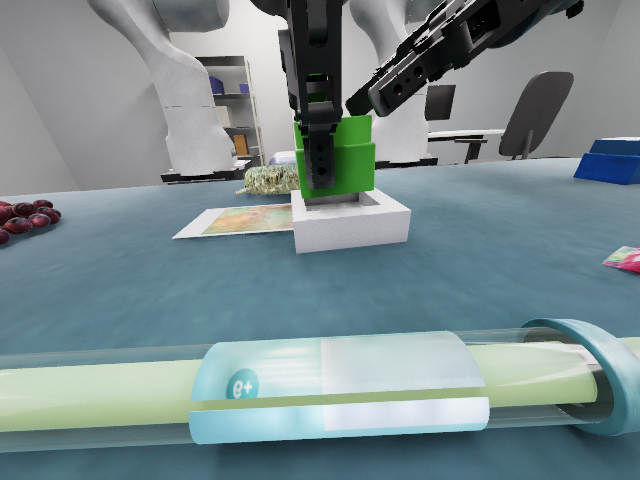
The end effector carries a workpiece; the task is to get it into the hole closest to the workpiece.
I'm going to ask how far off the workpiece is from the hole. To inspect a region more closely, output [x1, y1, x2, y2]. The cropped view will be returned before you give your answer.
[280, 110, 450, 280]
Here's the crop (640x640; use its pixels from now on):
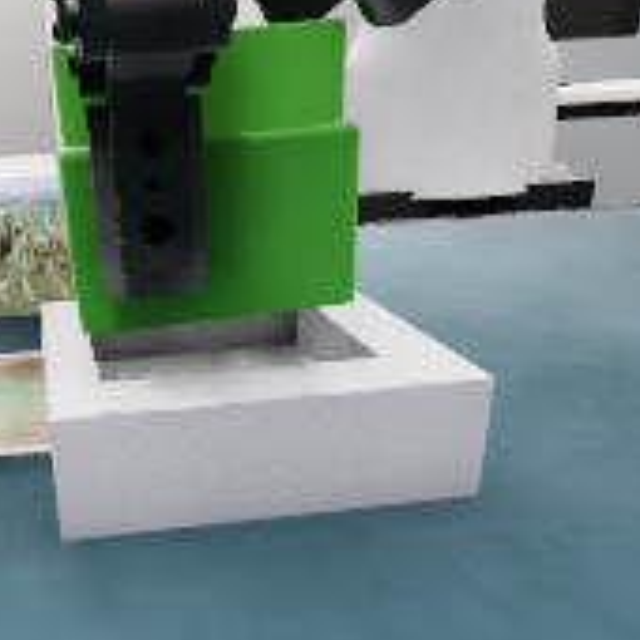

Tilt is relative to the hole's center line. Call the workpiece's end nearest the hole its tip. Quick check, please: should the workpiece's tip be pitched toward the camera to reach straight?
Yes

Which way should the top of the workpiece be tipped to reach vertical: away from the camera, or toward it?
away

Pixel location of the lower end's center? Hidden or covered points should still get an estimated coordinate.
(196, 284)

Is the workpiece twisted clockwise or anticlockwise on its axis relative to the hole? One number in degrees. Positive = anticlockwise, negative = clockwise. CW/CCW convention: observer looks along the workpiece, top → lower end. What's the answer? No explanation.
-1

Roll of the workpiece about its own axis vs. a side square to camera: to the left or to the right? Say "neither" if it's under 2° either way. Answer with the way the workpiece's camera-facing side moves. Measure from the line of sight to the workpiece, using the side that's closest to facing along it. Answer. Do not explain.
right

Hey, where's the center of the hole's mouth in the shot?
(213, 331)

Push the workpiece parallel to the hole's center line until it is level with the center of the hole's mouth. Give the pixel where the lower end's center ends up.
(197, 331)

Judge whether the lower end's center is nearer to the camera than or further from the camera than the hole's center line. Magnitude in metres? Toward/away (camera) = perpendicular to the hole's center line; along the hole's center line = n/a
Can't tell exactly from this view: probably between 0.0070 m nearer and 0.0090 m further. I'd look again from closer, or from another side.

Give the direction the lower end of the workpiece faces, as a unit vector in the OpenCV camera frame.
[0.08, 0.87, 0.48]

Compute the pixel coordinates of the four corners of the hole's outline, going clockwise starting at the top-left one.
(82, 311), (298, 293), (381, 357), (99, 383)
